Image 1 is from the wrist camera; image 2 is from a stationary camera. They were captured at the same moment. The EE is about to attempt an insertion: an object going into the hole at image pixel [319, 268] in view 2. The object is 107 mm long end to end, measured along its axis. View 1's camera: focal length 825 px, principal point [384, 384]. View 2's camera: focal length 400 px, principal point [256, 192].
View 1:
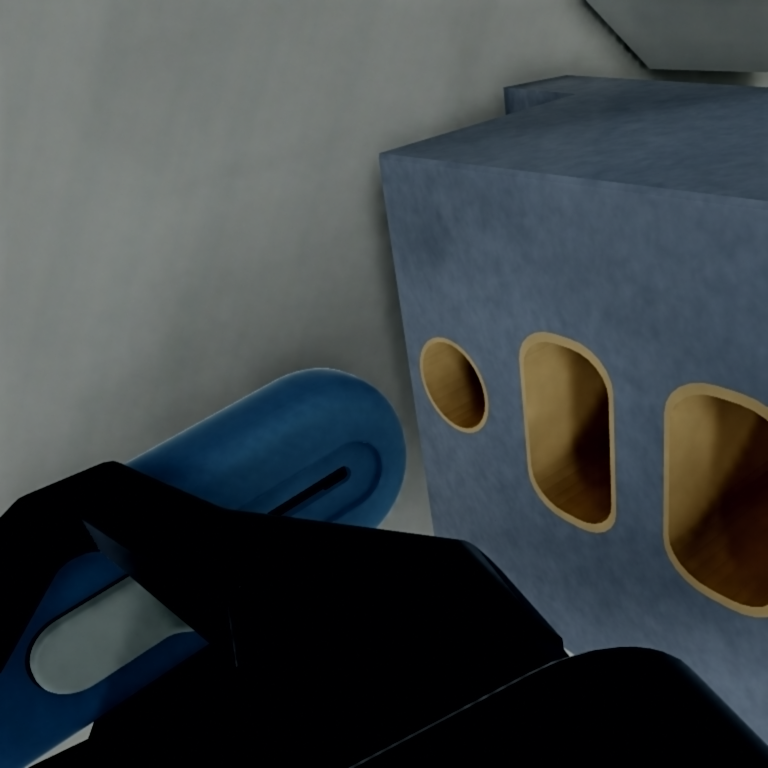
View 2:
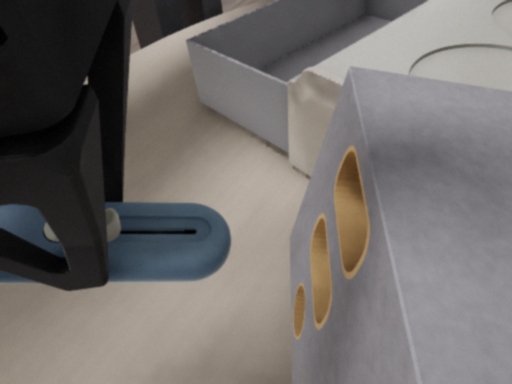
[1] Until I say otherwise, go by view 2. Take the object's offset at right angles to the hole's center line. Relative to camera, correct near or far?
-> Near
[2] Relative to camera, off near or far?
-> Far
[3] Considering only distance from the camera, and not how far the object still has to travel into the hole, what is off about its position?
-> It is too far from the camera
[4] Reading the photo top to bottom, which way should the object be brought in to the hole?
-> Toward the bottom
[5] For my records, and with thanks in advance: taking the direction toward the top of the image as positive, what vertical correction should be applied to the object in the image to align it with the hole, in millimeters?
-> -6 mm
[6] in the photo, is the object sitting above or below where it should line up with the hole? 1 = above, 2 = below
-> 1
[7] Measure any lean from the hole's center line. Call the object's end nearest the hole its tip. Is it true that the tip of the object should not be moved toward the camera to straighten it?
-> No
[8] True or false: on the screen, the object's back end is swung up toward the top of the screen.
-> False
